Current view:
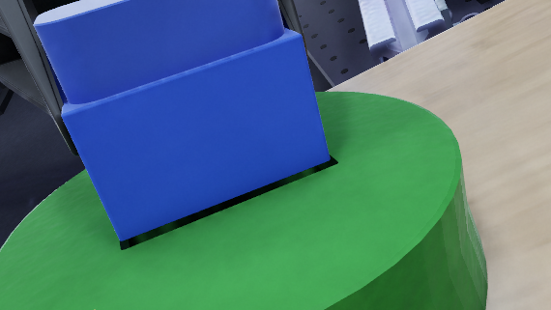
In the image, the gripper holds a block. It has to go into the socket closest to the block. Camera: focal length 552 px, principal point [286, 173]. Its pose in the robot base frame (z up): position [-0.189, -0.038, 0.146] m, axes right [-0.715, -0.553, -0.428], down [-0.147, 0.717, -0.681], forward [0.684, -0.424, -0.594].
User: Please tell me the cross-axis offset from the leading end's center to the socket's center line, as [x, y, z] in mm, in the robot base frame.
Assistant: [1.2, -1.3, -0.4]
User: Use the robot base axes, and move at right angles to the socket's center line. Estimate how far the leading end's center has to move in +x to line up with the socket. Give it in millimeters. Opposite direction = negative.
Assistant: 1.2
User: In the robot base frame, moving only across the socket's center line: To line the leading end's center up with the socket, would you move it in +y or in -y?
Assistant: -y
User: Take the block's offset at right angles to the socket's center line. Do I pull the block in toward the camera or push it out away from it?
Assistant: Push it out away from the camera, 1.7 mm.
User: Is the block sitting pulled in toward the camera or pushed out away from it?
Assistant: Pulled in toward the camera, 1.7 mm.
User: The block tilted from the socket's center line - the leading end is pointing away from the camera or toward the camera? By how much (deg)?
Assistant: away, 1°
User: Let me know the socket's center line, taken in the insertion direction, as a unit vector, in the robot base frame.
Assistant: [0.00, 0.29, -0.96]
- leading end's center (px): [217, 178]
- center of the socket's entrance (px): [221, 182]
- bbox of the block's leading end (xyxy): [113, 127, 331, 242]
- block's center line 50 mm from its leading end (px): [161, 16]
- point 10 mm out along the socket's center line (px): [211, 154]
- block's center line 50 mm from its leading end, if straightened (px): [160, 16]
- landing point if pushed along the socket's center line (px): [220, 185]
